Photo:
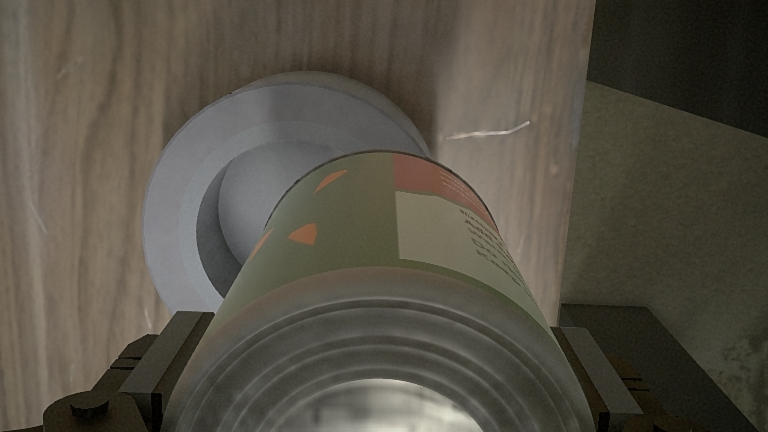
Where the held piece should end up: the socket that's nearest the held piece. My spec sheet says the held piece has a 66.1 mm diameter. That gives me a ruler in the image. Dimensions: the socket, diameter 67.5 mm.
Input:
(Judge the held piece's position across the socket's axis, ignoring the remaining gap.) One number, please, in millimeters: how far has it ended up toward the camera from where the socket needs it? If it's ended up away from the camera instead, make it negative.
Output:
+12.8 mm

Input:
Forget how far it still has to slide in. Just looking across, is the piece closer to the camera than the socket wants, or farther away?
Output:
closer

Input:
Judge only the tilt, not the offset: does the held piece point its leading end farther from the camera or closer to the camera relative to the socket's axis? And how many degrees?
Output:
0°

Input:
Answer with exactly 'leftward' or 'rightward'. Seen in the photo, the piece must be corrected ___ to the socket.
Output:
leftward

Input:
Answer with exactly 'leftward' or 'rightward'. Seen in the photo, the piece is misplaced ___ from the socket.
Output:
rightward

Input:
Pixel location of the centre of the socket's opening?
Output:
[295, 237]

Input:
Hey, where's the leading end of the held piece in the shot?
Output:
[381, 269]

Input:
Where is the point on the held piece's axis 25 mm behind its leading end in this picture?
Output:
[380, 302]

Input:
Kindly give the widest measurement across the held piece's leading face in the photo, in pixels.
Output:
244

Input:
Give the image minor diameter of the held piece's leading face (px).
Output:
231

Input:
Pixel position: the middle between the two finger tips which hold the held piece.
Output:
[380, 366]

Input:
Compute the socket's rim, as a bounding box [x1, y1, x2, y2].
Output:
[196, 139, 394, 329]

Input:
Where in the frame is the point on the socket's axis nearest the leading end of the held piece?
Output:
[274, 292]

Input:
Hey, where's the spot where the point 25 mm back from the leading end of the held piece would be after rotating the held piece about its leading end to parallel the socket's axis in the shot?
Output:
[380, 303]

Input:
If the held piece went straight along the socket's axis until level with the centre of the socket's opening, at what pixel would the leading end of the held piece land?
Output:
[381, 218]
